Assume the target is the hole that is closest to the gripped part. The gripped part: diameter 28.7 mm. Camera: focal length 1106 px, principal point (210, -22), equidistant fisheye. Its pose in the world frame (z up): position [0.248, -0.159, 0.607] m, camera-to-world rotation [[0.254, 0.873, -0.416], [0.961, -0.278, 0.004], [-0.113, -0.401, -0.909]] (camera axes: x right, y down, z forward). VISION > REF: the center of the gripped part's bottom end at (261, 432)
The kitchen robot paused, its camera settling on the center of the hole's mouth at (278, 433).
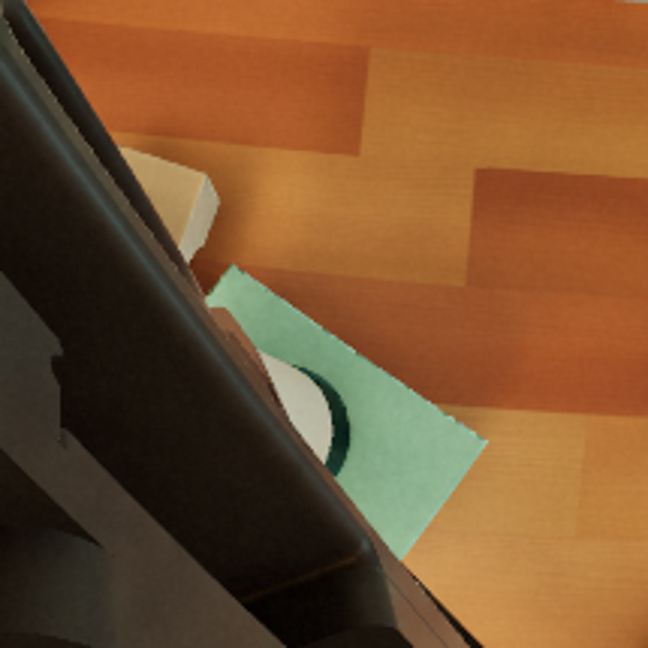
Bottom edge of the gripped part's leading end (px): (260, 503)
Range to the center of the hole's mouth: 23.0 cm
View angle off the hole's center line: 3.1°
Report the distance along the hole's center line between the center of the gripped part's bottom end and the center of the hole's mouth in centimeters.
Hard to tell when looking along the axis: probably 0.00 to 2.10 cm. A look from the side would help.
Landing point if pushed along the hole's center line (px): (264, 432)
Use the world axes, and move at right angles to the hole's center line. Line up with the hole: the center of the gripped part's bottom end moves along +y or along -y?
+y
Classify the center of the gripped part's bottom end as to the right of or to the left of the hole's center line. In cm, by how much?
0.28 cm left
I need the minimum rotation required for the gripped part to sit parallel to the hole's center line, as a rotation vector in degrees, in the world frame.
[-12, 9, 0]
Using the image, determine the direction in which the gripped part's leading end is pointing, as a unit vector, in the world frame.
[0.15, 0.21, -0.97]
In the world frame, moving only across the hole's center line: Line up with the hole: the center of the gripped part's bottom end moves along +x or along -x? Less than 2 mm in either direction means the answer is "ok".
ok
